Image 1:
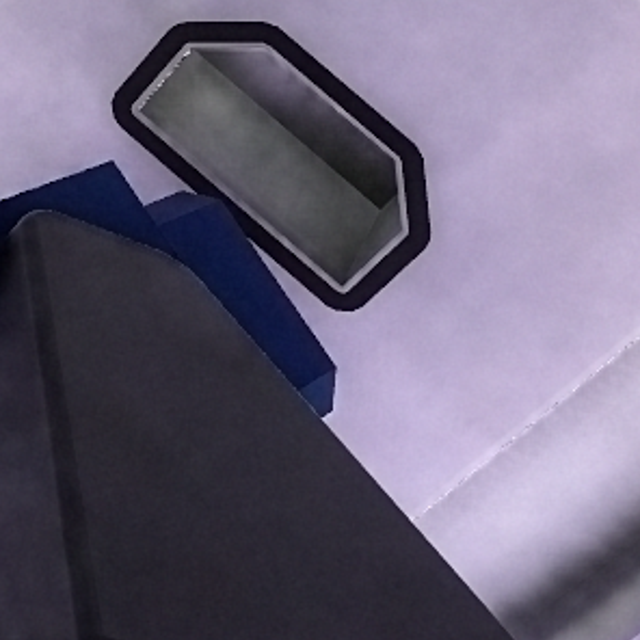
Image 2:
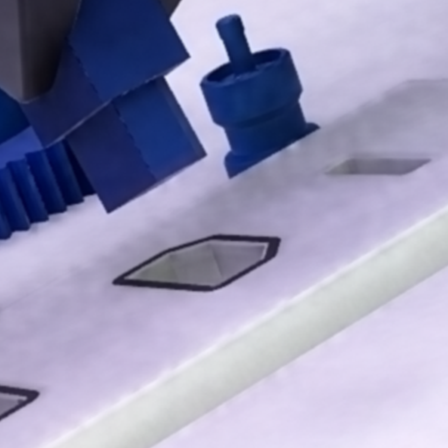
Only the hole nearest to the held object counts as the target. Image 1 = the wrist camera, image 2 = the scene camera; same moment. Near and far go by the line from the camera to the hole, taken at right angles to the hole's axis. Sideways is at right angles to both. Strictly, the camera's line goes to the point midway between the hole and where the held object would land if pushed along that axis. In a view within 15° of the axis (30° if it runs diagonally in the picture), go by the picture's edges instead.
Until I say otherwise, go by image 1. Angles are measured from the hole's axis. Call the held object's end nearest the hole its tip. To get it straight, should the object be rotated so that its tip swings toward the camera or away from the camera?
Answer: Toward the camera
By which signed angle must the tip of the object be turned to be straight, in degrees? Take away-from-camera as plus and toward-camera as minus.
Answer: -3.7°
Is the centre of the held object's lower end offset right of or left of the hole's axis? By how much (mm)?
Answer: Right, 2.9 mm
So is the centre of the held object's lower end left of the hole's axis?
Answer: No
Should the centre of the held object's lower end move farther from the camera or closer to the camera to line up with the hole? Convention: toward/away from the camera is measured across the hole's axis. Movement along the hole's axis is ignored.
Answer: Closer
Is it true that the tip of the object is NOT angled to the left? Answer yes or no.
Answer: yes
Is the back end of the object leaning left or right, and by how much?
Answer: Left, 17.3°
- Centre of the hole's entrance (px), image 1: (282, 152)
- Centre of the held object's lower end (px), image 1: (236, 313)
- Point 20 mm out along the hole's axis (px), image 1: (189, 296)
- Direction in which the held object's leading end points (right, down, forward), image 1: [0.60, -0.15, 0.79]
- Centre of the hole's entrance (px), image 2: (204, 261)
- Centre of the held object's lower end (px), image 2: (159, 183)
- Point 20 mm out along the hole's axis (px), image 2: (145, 103)
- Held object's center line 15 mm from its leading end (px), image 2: (95, 67)
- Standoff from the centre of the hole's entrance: 12.0 mm
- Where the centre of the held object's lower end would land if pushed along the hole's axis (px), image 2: (195, 278)
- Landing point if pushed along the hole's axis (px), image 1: (287, 227)
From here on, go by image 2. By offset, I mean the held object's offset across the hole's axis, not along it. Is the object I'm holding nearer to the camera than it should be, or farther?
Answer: It's nearer than it should be.
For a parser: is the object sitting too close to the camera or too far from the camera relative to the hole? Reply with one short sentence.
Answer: It is too close to the camera.
